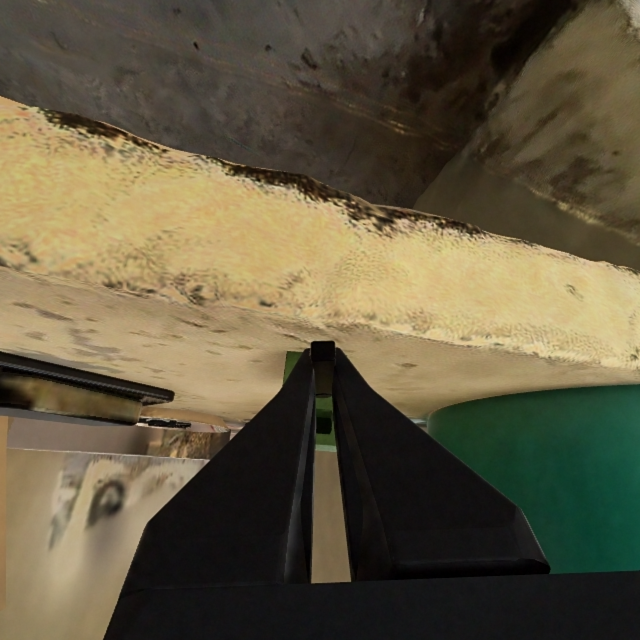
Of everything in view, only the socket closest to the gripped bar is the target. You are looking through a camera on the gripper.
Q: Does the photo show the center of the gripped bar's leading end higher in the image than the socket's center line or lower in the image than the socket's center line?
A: higher

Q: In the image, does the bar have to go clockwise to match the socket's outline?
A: Yes.

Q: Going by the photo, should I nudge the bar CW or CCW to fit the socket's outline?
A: Nudge it 6° CW.

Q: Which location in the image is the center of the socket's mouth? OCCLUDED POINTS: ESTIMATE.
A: [319, 421]

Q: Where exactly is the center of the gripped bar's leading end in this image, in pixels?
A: [324, 390]

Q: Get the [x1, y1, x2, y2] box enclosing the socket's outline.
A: [305, 407, 333, 434]

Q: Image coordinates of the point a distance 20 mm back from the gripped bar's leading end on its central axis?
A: [323, 376]

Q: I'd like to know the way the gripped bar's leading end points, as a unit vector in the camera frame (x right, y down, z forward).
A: [0.02, 0.43, 0.90]

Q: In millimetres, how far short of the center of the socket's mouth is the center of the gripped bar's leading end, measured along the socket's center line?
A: Hard to tell from nearly end-on: probably 22 to 40 mm. A look from the side would settle it.

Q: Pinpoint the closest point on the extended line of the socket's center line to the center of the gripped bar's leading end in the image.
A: [318, 409]

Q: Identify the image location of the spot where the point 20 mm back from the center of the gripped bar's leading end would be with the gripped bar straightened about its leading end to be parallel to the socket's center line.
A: [324, 376]

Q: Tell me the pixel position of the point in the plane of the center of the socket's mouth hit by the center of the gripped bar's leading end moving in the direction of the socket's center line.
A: [324, 404]
